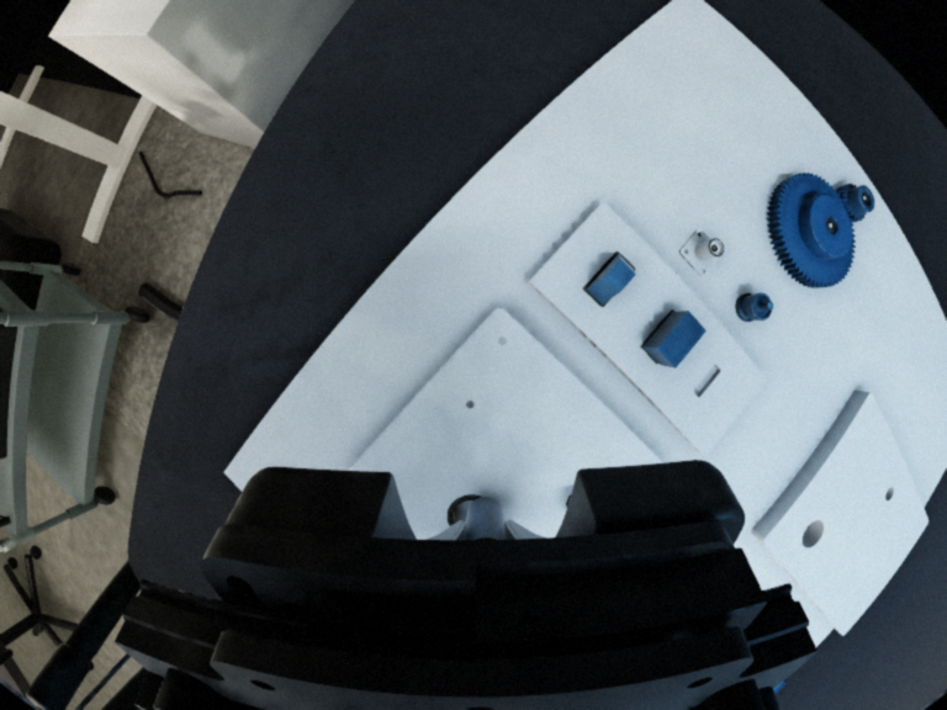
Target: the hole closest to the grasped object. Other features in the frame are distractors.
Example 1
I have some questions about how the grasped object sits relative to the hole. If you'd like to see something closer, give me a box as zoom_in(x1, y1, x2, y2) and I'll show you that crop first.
zoom_in(400, 440, 530, 570)
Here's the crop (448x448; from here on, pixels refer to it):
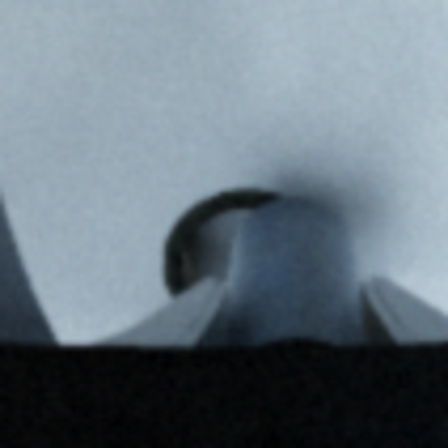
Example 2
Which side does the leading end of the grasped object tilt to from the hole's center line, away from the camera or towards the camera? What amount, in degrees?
6° away
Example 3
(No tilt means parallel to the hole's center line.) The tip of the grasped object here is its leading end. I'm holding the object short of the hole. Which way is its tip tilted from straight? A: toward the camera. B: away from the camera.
B
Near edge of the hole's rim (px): [248, 208]
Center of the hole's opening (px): [246, 268]
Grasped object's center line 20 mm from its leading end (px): [295, 309]
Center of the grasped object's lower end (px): [294, 254]
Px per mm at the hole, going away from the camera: 6.8
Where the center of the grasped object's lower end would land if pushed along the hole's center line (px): [294, 242]
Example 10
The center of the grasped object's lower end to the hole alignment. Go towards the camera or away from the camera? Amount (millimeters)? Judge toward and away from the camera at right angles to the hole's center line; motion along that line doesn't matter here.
4.1 mm away
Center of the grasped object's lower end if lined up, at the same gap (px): [245, 280]
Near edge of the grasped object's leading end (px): [297, 195]
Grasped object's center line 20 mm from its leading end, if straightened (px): [294, 324]
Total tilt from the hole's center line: 6°
